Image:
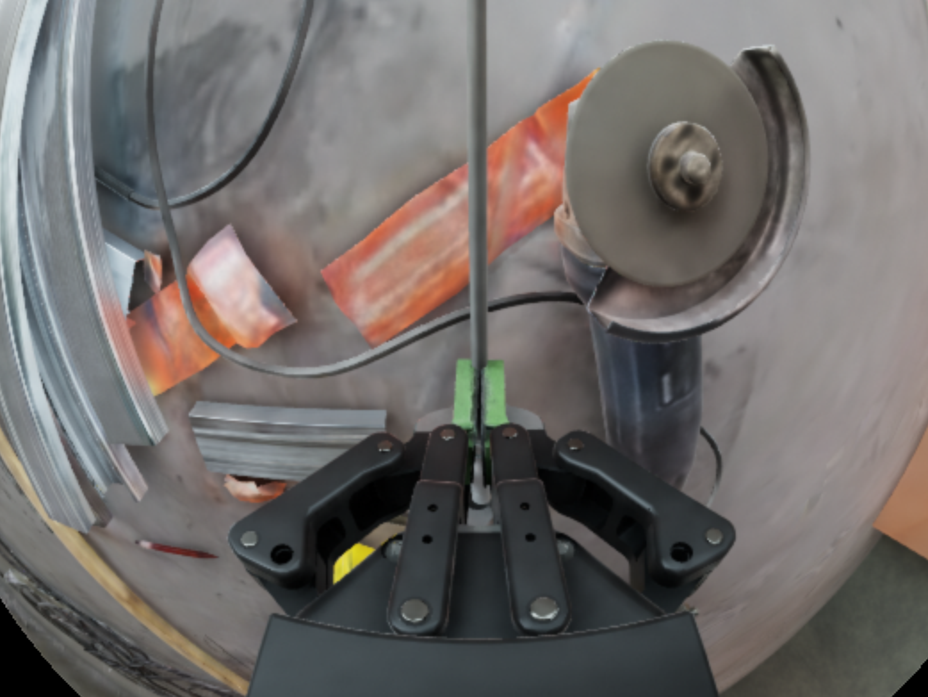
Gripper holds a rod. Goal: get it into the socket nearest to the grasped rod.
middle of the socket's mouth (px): (477,500)
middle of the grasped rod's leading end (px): (481,499)
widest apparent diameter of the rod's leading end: 19 px
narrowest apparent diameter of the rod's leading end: 14 px
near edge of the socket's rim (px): (477,509)
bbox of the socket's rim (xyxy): [464, 491, 490, 509]
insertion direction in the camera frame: [-0.05, 0.96, 0.27]
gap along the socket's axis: 3.9 mm
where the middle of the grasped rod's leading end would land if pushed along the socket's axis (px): (481,504)
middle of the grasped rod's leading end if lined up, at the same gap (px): (478,495)
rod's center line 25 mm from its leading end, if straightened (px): (484,464)

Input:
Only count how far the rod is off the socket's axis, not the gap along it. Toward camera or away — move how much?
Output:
2.4 mm away from the camera.

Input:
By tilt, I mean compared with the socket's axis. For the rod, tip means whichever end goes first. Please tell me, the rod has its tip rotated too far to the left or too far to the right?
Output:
Too far to the right.

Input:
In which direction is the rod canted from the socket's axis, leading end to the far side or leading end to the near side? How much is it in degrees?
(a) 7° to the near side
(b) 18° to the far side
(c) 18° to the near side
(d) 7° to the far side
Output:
d

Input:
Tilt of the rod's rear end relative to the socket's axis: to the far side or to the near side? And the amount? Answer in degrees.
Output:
7° to the near side
